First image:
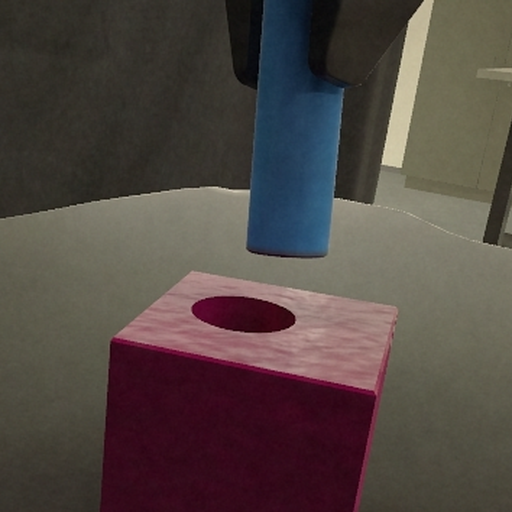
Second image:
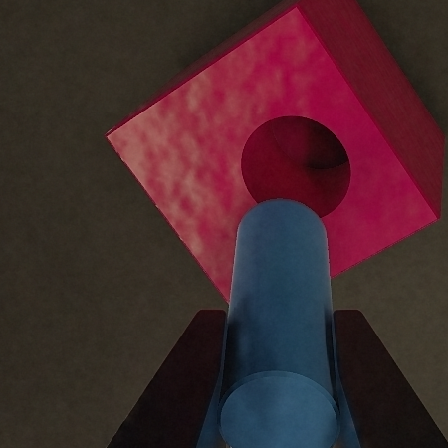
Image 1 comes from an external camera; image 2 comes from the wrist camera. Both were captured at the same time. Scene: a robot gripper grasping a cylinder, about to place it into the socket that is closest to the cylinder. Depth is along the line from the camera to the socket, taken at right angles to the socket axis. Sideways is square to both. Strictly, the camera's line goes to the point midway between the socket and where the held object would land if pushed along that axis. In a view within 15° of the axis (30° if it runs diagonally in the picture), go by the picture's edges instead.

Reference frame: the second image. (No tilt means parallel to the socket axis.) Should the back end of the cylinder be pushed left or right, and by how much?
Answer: Left, 11°
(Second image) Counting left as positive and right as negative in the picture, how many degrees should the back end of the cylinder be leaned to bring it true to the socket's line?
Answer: 11°
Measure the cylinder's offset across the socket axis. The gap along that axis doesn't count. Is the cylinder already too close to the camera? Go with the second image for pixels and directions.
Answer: No
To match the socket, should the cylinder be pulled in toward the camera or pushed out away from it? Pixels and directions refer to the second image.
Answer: Pulled in
